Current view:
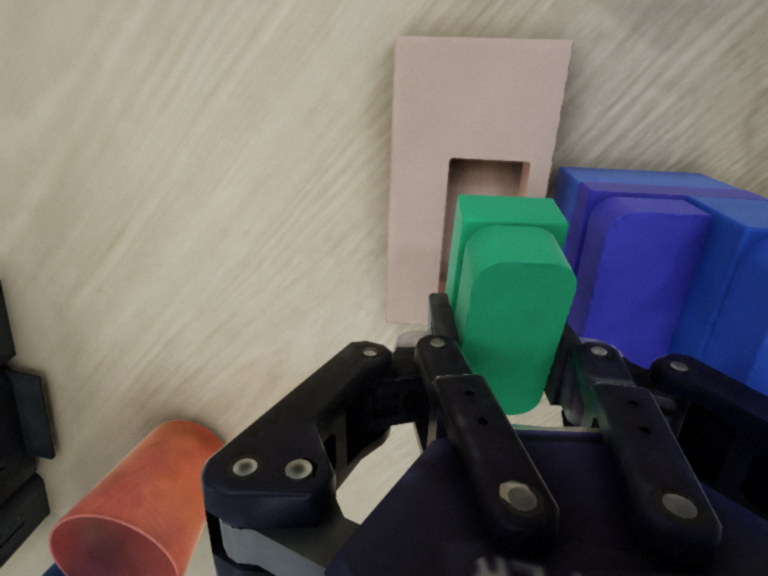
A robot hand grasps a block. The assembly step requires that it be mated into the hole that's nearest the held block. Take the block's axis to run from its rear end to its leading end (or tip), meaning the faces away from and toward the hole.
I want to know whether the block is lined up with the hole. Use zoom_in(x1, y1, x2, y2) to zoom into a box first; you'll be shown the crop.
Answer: zoom_in(300, 50, 650, 400)
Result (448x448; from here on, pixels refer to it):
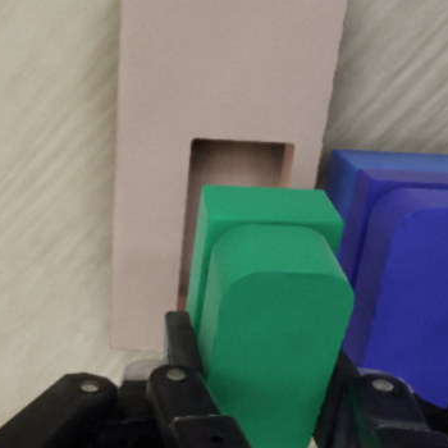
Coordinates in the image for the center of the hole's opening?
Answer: [231, 236]
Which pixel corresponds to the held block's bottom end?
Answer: [244, 289]
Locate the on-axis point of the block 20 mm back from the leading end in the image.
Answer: [255, 332]
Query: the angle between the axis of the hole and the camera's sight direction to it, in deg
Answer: 18
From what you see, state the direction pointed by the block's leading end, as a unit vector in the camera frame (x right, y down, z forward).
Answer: [0.05, -0.57, 0.82]
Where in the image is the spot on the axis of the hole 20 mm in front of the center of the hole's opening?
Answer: [235, 255]
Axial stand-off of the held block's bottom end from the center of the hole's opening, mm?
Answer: 40.1 mm
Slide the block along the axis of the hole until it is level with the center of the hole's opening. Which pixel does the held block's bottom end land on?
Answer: [235, 244]
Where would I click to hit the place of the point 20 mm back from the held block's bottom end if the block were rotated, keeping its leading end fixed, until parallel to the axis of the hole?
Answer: [250, 320]
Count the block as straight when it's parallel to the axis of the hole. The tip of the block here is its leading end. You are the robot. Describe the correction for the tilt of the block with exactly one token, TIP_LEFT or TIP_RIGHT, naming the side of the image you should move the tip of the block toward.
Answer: TIP_RIGHT
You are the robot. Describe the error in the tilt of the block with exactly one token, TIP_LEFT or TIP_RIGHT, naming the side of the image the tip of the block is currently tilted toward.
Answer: TIP_LEFT
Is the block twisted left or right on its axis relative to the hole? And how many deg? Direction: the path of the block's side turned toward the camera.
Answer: 1 degree right
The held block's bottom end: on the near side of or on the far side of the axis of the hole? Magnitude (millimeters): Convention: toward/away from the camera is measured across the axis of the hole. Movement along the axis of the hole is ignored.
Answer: 3.2 mm to the far side
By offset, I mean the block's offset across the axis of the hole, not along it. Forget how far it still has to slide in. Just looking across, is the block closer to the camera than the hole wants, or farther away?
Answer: farther away
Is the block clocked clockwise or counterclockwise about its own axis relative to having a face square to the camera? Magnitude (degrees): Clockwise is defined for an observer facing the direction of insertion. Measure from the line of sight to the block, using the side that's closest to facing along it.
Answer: 21 degrees clockwise
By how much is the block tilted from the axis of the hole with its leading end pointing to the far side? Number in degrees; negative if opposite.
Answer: -11
